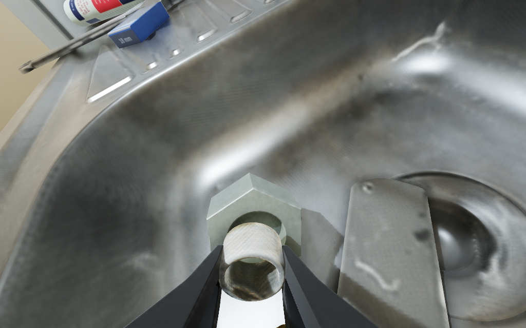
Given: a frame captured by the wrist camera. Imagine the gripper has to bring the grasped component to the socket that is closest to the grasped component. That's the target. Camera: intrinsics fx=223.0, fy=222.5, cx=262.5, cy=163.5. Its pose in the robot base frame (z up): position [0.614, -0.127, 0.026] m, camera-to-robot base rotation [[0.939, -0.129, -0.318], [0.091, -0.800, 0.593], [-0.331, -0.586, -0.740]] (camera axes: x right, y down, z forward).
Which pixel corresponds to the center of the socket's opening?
(256, 238)

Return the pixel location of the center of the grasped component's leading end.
(252, 245)

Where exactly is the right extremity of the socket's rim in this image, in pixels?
(286, 232)

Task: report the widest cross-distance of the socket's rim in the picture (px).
61

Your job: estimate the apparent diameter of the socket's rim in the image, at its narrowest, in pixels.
53

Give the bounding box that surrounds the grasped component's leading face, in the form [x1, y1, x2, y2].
[223, 221, 281, 266]

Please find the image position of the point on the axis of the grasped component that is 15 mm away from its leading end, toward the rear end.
(252, 269)

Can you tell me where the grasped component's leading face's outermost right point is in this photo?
(281, 241)

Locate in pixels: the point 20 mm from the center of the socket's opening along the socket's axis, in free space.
(261, 263)

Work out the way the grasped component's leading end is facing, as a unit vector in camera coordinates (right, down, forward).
[-0.03, -0.39, 0.92]

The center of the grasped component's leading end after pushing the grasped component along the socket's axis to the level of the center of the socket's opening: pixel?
(251, 239)

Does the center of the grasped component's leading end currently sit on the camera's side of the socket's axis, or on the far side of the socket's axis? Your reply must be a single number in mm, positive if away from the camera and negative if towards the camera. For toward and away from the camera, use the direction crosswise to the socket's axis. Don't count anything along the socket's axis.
0.0

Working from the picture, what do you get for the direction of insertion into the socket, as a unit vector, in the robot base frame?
[-0.40, 0.75, -0.53]

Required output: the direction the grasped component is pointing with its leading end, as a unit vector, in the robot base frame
[-0.27, 0.86, -0.44]

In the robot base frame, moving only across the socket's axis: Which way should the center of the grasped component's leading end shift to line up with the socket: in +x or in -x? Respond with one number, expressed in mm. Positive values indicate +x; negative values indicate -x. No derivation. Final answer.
2.5

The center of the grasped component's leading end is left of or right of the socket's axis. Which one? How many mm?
2.7 mm left

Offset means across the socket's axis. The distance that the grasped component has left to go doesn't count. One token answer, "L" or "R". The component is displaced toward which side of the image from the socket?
L

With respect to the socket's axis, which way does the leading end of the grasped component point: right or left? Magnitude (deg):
7° right

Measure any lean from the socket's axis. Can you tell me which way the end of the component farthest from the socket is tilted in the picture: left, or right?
Left

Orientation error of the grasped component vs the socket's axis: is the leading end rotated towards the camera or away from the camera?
towards
